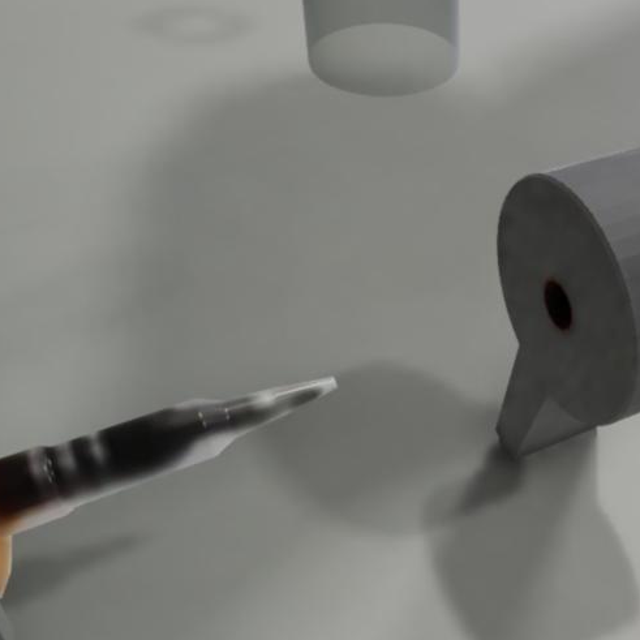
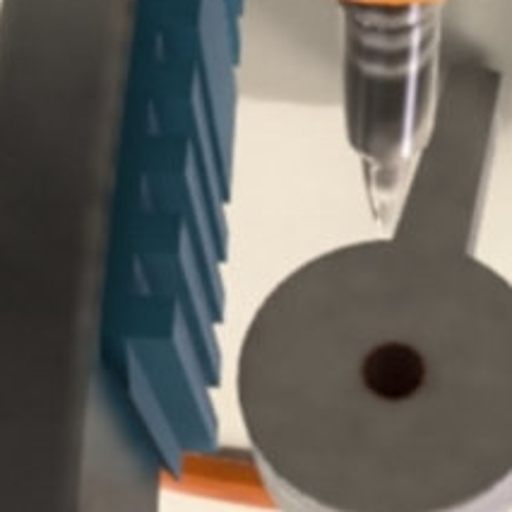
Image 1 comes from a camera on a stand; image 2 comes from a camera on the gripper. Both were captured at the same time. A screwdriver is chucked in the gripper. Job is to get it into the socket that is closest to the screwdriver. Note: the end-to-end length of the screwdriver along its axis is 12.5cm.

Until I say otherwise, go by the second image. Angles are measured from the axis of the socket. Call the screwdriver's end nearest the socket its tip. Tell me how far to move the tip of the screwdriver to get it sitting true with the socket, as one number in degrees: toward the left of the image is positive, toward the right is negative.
-2°

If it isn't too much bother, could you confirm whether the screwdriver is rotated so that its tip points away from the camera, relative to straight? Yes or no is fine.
No

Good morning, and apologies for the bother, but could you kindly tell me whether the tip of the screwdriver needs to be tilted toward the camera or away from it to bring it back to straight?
Away
